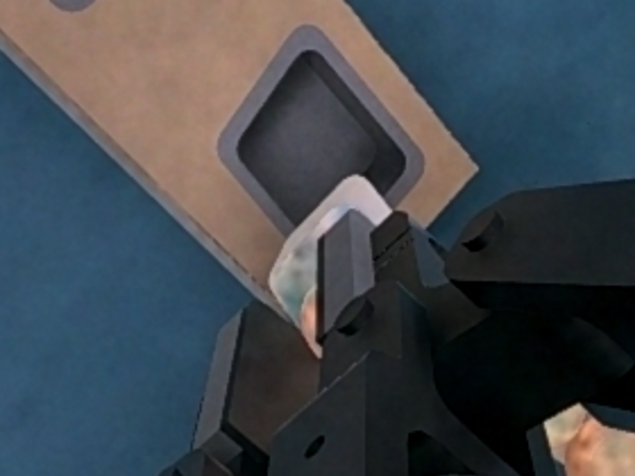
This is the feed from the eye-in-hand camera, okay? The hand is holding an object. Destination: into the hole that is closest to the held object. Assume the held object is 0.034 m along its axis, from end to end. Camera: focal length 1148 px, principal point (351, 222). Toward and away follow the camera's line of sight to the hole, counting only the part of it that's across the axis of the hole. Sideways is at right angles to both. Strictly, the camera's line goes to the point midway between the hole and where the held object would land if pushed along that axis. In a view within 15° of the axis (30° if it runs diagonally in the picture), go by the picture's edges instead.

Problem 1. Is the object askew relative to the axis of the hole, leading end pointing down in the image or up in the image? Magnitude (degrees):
Up, 17 degrees

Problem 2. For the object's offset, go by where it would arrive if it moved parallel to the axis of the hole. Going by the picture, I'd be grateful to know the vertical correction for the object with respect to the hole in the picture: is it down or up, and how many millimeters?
Up, 14 mm

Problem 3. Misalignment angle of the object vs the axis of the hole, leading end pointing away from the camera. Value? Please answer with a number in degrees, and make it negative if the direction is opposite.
28

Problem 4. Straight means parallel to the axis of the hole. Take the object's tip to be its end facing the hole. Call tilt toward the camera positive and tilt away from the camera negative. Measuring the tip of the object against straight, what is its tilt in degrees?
-28°

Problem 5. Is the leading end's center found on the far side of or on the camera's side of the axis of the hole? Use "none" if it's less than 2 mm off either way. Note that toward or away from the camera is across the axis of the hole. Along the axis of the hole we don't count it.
Far side

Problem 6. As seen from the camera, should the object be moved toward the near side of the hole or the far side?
near
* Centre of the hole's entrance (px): (319, 156)
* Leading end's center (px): (362, 266)
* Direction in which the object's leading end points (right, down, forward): [0.09, -0.28, 0.95]
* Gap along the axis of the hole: 9 mm
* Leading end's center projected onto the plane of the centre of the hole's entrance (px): (338, 252)
